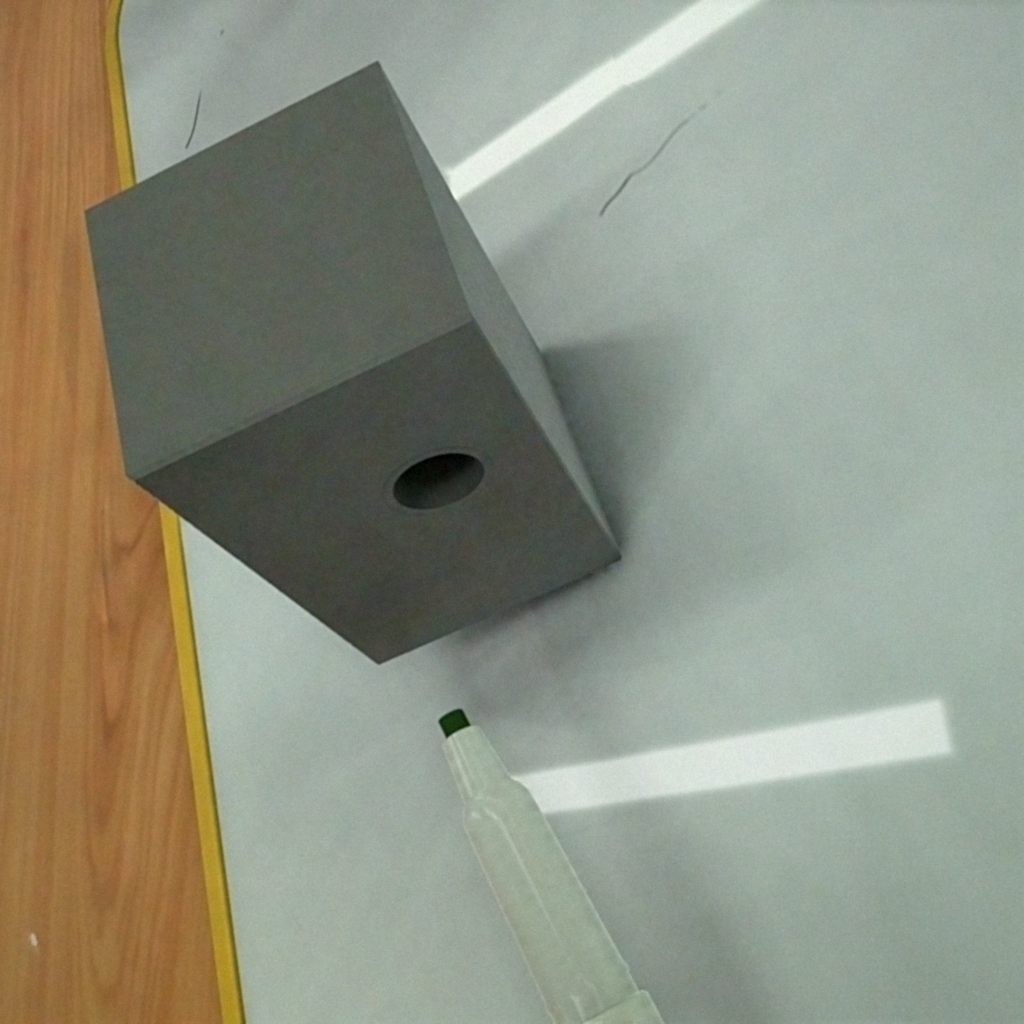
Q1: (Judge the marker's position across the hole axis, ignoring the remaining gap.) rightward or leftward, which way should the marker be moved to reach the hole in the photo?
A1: rightward
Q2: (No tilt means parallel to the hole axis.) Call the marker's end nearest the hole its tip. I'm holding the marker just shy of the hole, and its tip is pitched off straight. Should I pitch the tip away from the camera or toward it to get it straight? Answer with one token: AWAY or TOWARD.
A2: AWAY
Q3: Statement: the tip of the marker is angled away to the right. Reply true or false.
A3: false
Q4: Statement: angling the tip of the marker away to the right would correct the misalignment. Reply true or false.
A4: true
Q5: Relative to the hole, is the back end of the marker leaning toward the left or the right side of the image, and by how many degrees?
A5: Toward the right side, 10 degrees
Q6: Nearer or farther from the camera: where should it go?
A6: nearer
